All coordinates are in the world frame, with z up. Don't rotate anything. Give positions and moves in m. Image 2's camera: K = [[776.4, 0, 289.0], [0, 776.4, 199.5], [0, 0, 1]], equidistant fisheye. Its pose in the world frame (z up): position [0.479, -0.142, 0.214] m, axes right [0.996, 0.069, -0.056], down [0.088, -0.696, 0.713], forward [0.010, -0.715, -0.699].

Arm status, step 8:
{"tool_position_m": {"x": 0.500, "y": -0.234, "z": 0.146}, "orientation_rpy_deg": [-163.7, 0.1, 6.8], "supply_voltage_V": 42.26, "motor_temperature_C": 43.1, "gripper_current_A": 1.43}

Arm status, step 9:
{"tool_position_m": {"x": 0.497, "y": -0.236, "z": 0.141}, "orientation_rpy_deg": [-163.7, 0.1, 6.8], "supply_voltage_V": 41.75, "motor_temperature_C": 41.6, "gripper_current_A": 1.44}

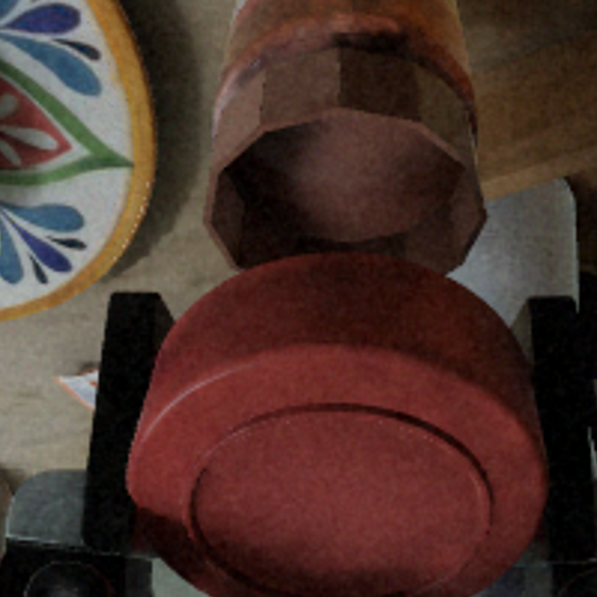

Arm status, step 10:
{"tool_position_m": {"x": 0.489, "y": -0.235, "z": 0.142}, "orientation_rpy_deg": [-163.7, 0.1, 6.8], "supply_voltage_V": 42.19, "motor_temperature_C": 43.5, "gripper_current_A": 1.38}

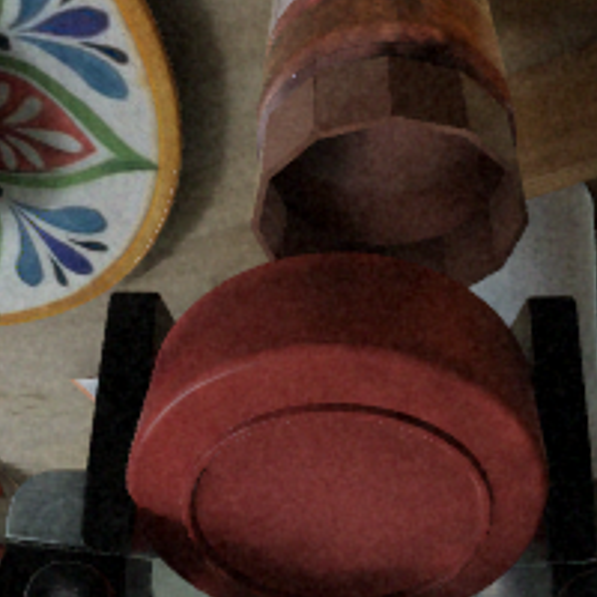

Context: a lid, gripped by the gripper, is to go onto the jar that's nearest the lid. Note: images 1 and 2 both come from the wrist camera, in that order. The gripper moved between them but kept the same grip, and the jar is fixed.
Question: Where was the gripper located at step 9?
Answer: {"x": 0.497, "y": -0.236, "z": 0.141}
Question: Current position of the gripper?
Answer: {"x": 0.489, "y": -0.235, "z": 0.142}
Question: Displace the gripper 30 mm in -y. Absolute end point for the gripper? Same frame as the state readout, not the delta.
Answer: {"x": 0.489, "y": -0.265, "z": 0.142}
